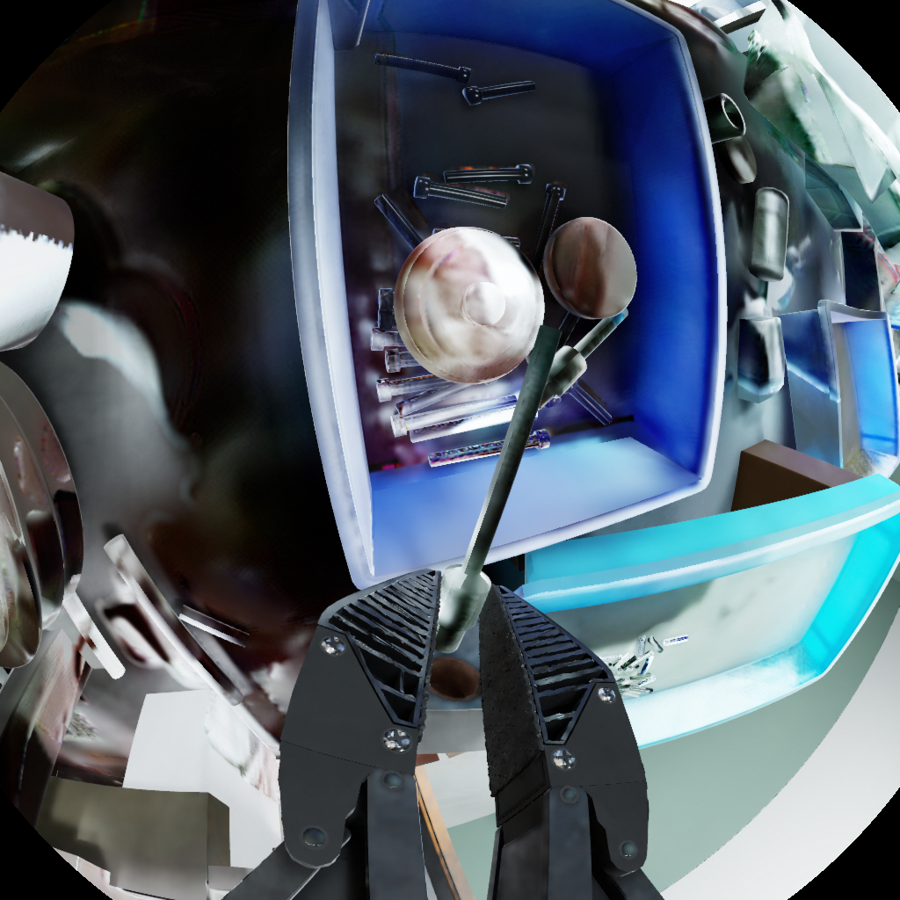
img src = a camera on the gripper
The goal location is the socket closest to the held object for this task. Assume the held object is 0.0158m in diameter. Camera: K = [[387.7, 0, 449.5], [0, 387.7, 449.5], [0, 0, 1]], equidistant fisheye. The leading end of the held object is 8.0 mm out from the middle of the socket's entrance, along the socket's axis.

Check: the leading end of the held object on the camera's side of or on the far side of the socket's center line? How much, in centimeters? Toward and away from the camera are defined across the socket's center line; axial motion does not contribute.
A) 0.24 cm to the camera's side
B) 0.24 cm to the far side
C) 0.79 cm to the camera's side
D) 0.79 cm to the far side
D

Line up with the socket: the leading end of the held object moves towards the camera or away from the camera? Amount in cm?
Towards, 0.79 cm

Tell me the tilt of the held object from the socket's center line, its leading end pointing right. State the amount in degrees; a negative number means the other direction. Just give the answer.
-1

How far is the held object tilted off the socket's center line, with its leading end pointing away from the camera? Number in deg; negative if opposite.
2

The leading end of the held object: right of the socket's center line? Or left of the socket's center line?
Left

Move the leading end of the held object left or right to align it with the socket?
Right
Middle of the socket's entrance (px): [452, 677]
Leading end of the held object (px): [443, 642]
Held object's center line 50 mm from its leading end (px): [487, 525]
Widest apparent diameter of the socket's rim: 54 px
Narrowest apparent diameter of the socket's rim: 36 px
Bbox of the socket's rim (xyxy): [426, 659, 478, 697]
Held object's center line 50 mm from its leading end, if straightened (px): [485, 522]
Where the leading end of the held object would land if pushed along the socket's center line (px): [437, 657]
